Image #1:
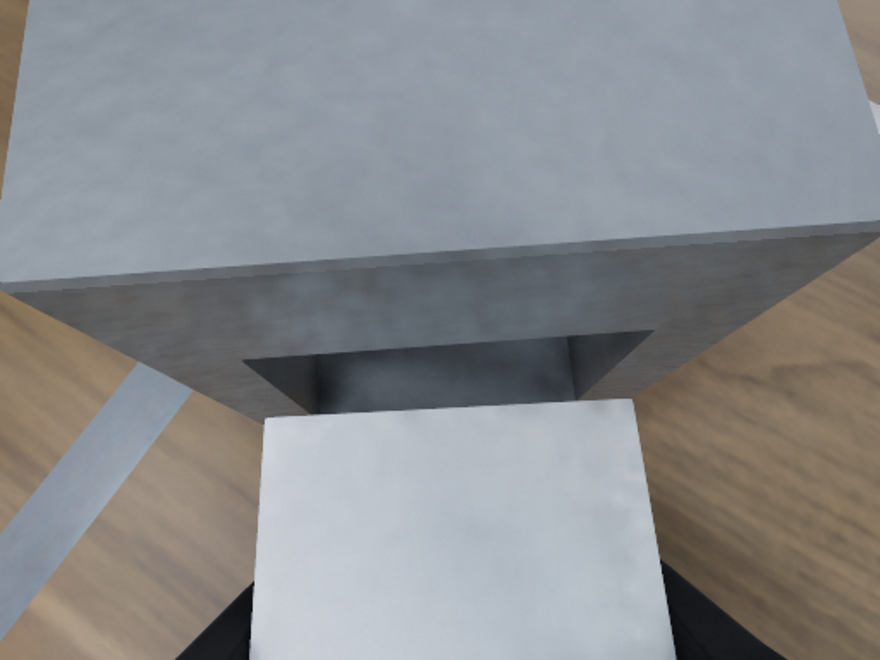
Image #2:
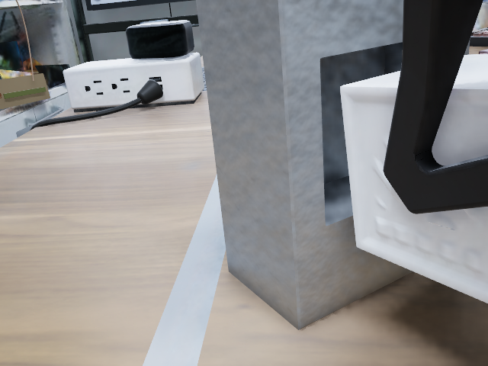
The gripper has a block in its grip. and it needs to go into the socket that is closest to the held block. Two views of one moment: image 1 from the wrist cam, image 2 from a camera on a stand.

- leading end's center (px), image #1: (451, 443)
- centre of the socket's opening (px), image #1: (448, 385)
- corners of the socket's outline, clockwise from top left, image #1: (239, 359), (656, 329), (576, 401), (318, 420)
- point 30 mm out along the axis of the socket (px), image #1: (462, 565)
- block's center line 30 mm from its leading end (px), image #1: (460, 626)
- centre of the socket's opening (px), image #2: (387, 128)
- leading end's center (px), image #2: (409, 148)
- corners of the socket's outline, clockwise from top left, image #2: (319, 58), (447, 33), (438, 181), (325, 226)
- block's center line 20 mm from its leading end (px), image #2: (462, 157)
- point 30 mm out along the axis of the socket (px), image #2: (466, 147)
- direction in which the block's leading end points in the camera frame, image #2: [-0.49, -0.18, 0.85]
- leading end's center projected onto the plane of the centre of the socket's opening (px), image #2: (386, 142)
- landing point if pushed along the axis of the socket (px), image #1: (447, 391)
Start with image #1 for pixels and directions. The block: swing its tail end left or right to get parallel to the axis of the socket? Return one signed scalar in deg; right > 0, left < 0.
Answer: +1
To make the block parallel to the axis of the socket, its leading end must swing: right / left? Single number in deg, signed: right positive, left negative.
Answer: -1
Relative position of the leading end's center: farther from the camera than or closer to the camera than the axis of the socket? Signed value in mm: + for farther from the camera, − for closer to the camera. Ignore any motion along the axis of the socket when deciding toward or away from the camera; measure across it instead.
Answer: +5.0
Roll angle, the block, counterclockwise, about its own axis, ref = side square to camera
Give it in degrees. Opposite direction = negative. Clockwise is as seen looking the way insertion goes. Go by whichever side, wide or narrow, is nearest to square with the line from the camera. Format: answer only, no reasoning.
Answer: 0
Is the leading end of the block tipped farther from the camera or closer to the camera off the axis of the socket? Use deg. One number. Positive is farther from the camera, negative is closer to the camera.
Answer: +6
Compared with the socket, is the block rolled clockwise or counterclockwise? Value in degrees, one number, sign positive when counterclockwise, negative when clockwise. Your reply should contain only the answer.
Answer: +1
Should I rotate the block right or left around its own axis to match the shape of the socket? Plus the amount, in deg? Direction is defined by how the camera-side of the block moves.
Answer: right, 1°
